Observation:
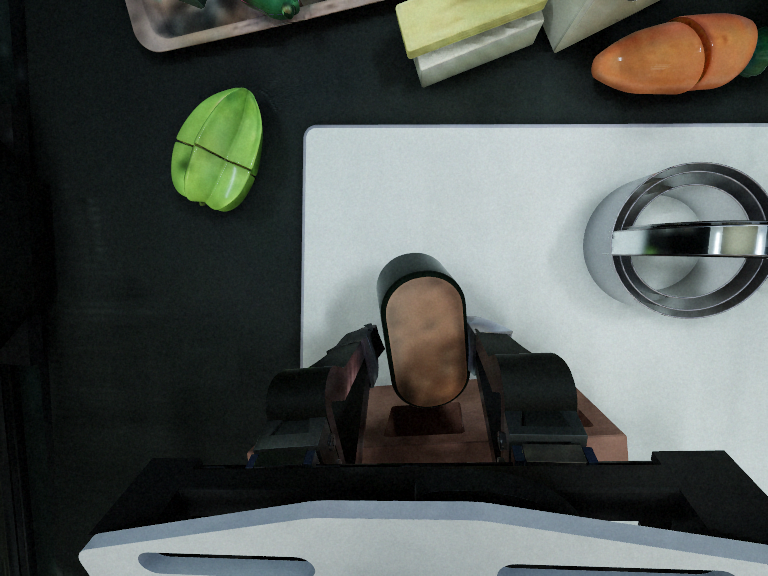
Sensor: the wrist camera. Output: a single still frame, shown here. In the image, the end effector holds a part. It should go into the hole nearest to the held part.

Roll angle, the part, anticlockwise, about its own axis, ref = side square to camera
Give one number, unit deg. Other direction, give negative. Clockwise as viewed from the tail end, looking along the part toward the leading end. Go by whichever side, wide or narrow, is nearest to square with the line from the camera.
7
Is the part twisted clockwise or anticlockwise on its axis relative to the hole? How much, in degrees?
11° anticlockwise
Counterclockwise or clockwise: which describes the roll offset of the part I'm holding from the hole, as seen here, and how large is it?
Counterclockwise, 11°.
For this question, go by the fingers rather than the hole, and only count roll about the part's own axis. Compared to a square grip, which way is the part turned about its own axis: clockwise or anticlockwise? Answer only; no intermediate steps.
anticlockwise
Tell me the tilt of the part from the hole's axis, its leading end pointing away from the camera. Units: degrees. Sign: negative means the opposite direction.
16
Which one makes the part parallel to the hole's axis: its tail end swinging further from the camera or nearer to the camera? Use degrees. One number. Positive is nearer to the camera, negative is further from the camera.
-16
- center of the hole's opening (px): (424, 418)
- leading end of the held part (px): (428, 388)
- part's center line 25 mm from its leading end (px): (423, 346)
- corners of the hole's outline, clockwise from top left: (391, 406), (459, 401), (465, 433), (383, 437)
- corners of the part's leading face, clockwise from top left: (408, 372), (436, 367), (451, 406), (418, 411)
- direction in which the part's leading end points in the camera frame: [0.14, 0.93, 0.35]
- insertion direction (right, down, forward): [0.12, 0.99, 0.08]
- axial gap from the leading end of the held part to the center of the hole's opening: 16.0 mm
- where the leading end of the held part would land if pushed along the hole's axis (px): (431, 417)
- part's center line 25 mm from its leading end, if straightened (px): (422, 340)
